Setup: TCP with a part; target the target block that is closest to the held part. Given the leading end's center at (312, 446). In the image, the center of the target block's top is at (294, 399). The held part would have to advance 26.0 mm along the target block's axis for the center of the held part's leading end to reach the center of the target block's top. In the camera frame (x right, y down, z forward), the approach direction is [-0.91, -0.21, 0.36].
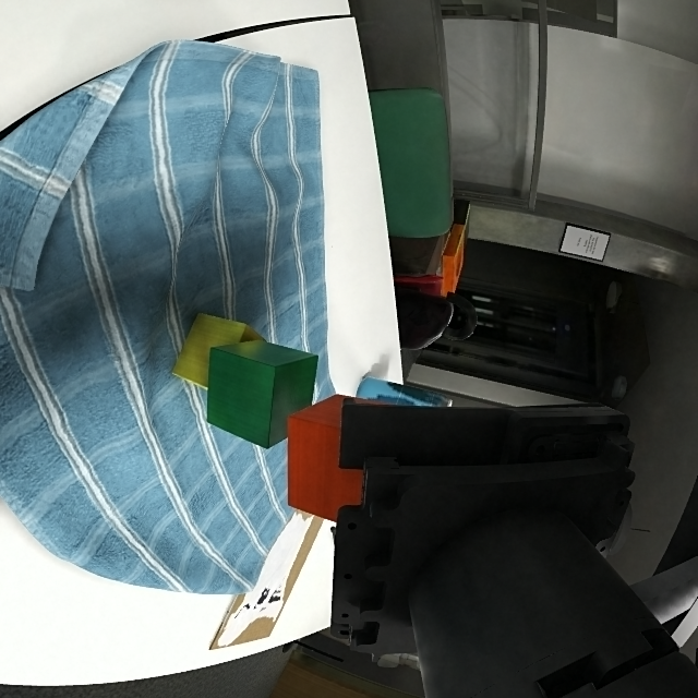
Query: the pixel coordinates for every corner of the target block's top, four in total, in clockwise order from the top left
(275, 366), (319, 354), (310, 425), (267, 450)
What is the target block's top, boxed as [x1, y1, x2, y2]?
[267, 354, 319, 450]
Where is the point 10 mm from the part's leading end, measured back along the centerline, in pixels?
(329, 451)
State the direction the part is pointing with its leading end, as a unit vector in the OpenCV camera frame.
[-0.90, -0.11, 0.42]
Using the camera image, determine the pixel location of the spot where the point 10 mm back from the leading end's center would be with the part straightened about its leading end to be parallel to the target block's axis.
(329, 452)
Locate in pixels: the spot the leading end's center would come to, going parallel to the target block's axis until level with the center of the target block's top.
(273, 432)
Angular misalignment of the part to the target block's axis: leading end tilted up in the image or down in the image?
down
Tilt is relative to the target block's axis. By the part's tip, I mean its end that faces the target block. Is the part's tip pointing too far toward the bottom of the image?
Yes
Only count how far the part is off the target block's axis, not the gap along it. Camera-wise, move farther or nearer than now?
Farther
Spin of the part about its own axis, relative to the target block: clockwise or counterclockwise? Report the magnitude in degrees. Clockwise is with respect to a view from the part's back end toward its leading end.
clockwise, 0.1°
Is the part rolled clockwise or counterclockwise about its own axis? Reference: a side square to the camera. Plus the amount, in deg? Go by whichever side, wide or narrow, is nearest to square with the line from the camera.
counterclockwise, 27.5°
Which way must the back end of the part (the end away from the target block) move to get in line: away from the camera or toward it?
Away from the camera
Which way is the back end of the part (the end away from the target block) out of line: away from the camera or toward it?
Toward it
